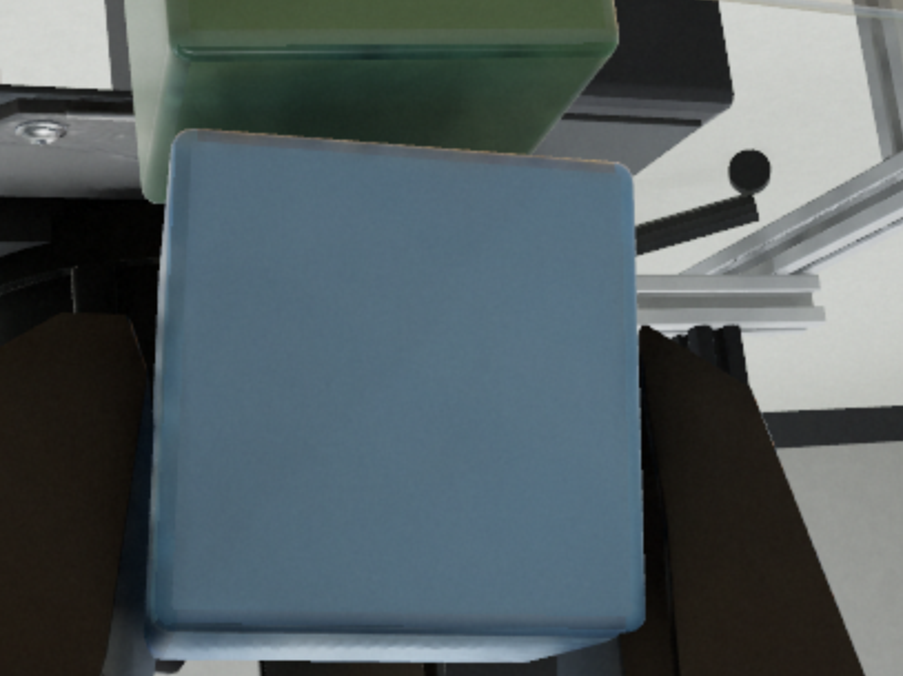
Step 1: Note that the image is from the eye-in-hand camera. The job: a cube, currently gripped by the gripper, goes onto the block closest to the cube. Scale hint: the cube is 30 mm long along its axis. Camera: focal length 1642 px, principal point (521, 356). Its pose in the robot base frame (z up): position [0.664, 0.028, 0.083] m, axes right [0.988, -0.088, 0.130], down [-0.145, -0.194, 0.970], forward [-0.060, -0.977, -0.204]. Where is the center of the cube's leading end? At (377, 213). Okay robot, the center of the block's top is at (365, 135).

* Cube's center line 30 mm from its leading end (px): (370, 649)
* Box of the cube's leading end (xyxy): [160, 120, 638, 282]
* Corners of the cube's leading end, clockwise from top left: (170, 120), (638, 158), (531, 282), (160, 259)
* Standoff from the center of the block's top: 5.8 mm
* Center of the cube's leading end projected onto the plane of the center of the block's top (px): (368, 134)
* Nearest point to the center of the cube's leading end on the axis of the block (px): (374, 214)
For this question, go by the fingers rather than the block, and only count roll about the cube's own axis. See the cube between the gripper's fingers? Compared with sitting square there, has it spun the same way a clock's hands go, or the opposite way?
It has spun the same way as a clock's hands, by 6°.
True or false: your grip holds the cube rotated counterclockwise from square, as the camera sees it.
False
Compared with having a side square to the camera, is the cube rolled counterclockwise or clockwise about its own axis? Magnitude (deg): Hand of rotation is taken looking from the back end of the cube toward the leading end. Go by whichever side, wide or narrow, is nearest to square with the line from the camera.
Clockwise, 8°
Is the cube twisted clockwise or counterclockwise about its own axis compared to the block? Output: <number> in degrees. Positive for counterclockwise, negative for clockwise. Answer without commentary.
+3
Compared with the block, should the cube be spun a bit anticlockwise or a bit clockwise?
clockwise
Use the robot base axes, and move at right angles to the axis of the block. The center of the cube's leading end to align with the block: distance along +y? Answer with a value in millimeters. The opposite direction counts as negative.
0.0
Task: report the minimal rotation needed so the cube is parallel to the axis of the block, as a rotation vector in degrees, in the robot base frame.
[2, 7, 0]
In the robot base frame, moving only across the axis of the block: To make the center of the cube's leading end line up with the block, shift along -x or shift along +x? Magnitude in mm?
-x, 0.2 mm
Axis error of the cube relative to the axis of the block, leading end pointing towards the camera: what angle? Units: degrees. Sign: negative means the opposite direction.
-1
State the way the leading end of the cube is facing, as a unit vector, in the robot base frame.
[0.12, -0.04, -0.99]
